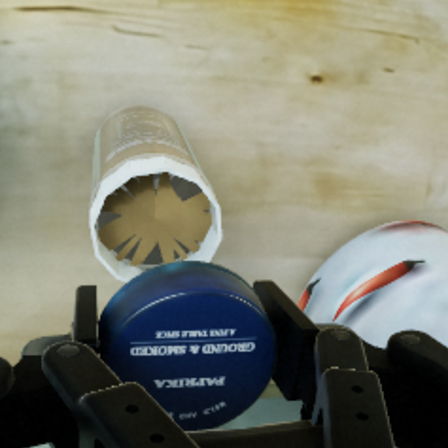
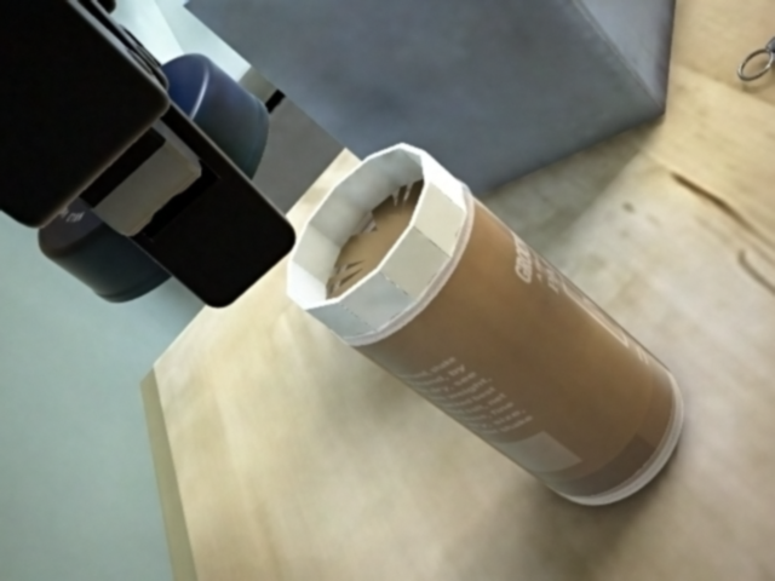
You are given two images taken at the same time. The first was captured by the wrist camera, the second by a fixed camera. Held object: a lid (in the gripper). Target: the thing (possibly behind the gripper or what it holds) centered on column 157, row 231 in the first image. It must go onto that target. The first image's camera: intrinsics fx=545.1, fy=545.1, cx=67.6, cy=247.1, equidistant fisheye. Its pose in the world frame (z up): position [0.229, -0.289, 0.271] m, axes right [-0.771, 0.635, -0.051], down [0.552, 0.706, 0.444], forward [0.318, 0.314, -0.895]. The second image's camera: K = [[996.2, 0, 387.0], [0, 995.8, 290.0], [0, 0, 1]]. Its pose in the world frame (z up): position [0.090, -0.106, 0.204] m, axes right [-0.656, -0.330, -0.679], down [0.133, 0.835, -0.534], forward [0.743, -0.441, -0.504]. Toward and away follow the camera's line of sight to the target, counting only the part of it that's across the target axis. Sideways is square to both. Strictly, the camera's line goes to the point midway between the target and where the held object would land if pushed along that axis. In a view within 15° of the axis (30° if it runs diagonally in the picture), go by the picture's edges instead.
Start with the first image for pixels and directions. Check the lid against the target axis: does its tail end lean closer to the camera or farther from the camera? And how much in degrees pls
1° closer

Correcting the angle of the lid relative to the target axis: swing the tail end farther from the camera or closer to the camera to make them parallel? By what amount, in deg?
1° farther

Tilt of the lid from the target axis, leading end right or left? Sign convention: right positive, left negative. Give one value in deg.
-3

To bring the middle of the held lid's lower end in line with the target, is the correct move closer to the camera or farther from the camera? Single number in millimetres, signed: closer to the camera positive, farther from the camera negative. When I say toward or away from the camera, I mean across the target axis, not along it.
18.8

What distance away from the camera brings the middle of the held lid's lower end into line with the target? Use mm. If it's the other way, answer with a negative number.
-18.8

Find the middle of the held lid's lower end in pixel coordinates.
(181, 338)

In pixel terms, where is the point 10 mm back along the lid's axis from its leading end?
(187, 358)

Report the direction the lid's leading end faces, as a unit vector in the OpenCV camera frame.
[0.01, -0.41, 0.91]

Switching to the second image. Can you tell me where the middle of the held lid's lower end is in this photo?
(180, 197)

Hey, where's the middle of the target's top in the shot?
(354, 224)

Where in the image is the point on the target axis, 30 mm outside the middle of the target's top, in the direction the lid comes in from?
(255, 143)

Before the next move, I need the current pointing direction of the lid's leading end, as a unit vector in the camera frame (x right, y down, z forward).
[0.64, 0.54, 0.54]

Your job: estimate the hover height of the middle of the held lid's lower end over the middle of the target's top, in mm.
36.4

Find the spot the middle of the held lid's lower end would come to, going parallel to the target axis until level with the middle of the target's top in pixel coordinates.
(307, 292)

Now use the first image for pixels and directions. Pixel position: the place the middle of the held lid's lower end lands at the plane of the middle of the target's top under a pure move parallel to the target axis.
(168, 278)
